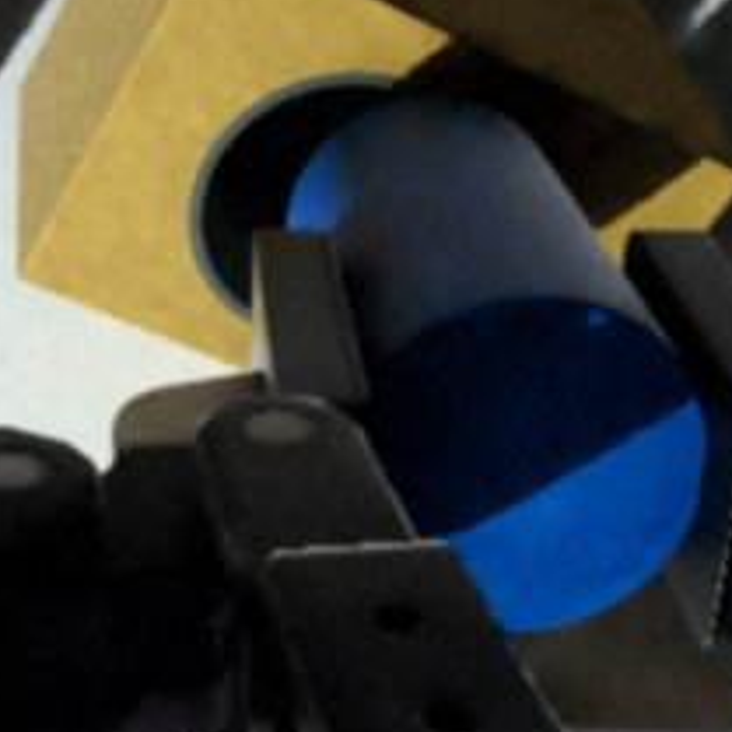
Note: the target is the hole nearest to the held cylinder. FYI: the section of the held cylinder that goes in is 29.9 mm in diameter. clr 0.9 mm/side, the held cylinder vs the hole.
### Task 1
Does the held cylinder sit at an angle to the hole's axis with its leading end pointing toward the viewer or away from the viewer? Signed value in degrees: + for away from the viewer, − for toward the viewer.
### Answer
+11.3

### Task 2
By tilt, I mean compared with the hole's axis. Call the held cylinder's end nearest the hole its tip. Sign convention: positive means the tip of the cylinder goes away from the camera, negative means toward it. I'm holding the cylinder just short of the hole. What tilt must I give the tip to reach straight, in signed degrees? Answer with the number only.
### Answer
-11.3

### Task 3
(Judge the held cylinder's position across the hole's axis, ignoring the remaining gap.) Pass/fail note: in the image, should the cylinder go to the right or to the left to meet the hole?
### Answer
To the left

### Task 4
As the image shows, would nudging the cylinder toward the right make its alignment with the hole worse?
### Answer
Yes
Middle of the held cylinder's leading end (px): [421, 228]
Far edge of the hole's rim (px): [379, 328]
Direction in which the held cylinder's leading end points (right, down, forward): [0.02, -0.43, 0.90]
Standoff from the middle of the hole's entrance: 3.9 mm
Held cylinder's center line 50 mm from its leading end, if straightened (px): [519, 519]
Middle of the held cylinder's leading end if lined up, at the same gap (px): [348, 233]
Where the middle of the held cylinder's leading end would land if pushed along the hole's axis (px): [415, 210]
